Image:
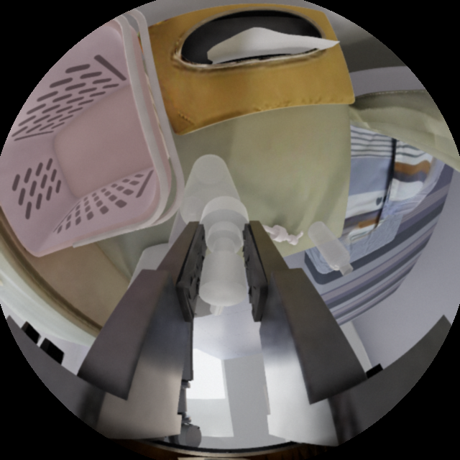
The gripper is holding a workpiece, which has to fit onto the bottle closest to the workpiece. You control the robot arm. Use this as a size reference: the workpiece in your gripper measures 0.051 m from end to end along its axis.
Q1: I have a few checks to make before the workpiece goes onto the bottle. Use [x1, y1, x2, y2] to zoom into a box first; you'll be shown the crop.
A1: [100, 100, 320, 320]
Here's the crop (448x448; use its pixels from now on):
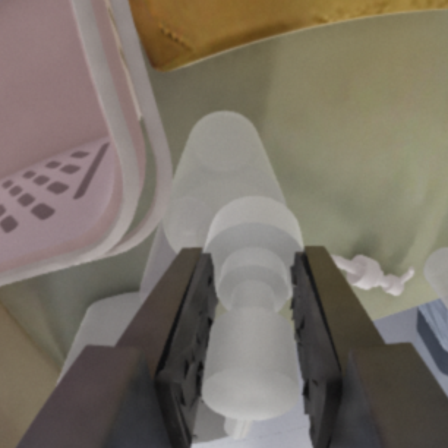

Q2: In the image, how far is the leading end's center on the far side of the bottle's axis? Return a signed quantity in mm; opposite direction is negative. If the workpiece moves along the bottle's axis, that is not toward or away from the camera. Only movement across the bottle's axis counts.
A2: -10

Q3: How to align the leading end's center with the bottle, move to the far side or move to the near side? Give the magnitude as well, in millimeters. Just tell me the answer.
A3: Far side, 10 mm

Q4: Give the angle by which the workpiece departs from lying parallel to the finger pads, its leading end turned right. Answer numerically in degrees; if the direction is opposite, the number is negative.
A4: +1

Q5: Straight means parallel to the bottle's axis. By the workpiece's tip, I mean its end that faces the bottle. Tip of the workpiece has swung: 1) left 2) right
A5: 2

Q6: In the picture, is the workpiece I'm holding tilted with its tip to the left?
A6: No
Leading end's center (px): (255, 237)
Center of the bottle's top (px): (225, 240)
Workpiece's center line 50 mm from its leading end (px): (247, 400)
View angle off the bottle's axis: 31 deg
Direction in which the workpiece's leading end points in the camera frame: [0.00, -0.59, 0.81]
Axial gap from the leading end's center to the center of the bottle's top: 16 mm
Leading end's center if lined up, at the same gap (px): (226, 269)
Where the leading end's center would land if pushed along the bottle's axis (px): (250, 210)
